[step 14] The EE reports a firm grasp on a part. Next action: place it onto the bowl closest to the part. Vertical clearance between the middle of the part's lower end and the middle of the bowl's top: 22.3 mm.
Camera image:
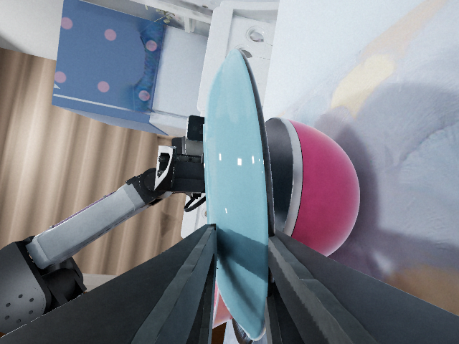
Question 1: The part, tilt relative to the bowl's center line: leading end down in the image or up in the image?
Up

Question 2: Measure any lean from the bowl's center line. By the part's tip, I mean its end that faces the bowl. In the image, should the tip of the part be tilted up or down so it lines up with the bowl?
down

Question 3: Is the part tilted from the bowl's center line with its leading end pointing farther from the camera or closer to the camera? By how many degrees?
3° closer

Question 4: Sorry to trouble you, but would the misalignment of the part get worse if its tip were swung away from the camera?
No

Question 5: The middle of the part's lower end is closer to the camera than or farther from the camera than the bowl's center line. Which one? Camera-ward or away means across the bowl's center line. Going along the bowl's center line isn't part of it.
Closer

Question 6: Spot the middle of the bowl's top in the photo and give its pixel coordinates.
(256, 188)

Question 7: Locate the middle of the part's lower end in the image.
(233, 185)

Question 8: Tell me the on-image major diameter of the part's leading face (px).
291

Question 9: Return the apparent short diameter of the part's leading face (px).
49

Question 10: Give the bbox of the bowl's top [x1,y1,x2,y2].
[238, 116, 294, 267]

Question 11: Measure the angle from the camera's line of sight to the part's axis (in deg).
82

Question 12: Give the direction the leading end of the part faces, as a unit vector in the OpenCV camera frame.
[0.99, -0.05, 0.12]

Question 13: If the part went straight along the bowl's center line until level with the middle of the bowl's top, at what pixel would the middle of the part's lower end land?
(259, 189)

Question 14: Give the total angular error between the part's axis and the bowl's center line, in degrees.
13
